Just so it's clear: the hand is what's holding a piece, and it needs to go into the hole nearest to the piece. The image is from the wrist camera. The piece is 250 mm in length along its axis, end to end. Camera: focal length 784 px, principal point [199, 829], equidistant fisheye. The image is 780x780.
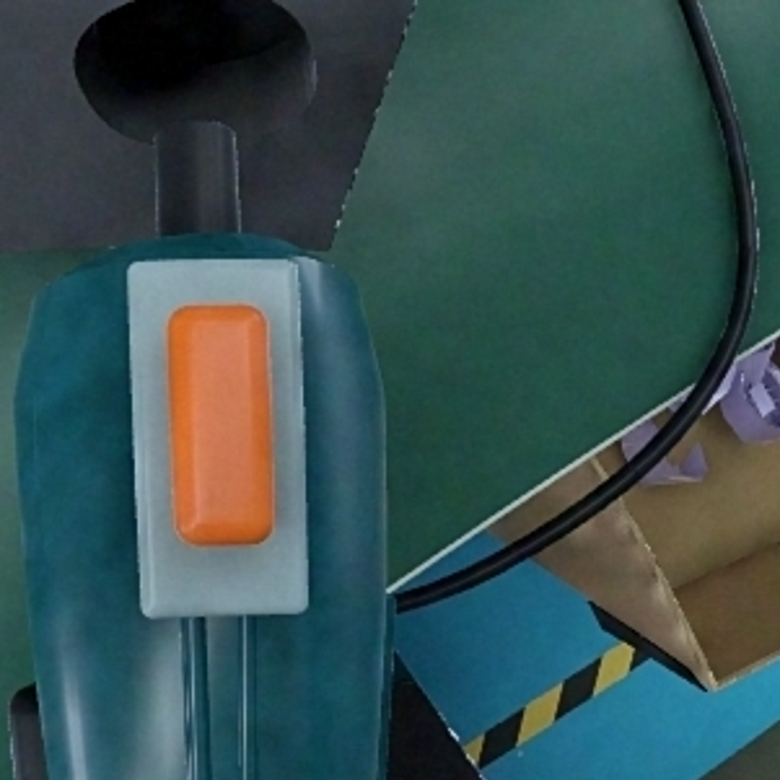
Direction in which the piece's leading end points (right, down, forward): [-0.03, -0.93, -0.38]
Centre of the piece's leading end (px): [194, 135]
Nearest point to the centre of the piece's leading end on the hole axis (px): [197, 125]
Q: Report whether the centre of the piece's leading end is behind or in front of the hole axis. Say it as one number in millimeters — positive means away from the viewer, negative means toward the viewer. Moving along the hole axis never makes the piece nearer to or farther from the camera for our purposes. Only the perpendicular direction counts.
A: 2
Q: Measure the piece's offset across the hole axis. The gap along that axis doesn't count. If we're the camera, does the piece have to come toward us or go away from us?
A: toward us
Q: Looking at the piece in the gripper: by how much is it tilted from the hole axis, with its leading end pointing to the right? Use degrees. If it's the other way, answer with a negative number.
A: -1.3
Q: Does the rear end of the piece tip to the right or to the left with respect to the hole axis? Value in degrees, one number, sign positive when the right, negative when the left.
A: 1.3
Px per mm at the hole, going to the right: 8.7
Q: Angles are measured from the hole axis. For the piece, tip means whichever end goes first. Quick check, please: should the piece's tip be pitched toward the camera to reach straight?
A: No
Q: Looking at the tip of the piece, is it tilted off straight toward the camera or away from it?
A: Toward
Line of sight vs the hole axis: 39.7°
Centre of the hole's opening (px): [196, 74]
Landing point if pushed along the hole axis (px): [193, 83]
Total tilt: 17.3°
